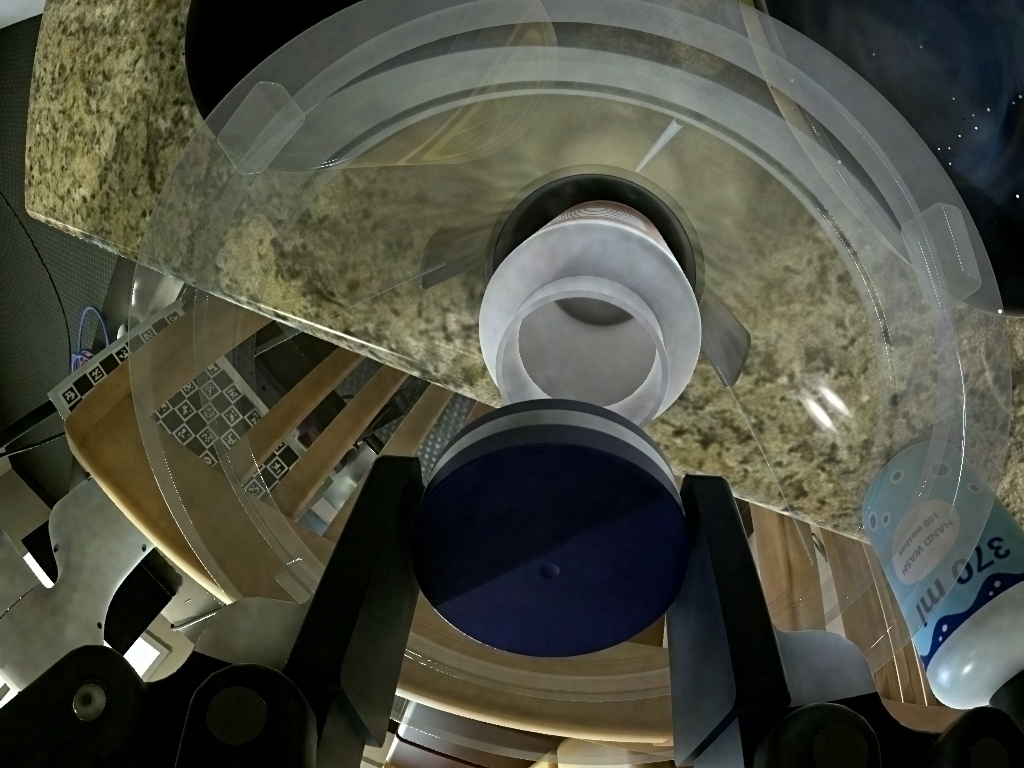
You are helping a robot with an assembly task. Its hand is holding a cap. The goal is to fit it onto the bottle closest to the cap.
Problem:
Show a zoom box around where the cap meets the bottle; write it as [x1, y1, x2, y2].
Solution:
[320, 290, 760, 730]
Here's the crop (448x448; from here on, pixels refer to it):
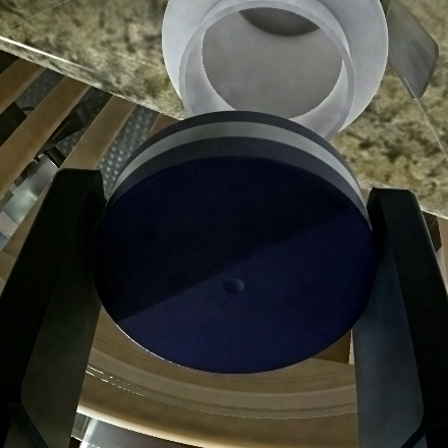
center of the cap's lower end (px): (235, 229)
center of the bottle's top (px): (265, 87)
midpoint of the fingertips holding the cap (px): (237, 223)
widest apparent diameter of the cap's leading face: 255 px
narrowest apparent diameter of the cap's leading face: 210 px
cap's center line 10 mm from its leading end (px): (234, 270)
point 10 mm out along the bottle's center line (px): (260, 113)
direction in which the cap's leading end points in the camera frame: [0.09, -0.33, 0.94]
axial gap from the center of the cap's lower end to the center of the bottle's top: 21.5 mm
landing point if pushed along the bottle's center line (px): (252, 156)

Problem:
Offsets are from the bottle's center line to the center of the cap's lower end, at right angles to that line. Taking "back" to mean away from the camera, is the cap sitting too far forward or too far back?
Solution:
too far back

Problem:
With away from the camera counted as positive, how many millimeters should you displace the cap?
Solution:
-14.8 mm

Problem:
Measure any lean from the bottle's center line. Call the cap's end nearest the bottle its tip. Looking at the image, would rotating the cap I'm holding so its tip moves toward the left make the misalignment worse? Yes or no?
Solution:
Yes

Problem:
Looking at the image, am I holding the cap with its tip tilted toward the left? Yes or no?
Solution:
Yes

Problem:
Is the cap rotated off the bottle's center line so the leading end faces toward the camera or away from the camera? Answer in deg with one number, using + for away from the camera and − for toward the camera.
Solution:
7
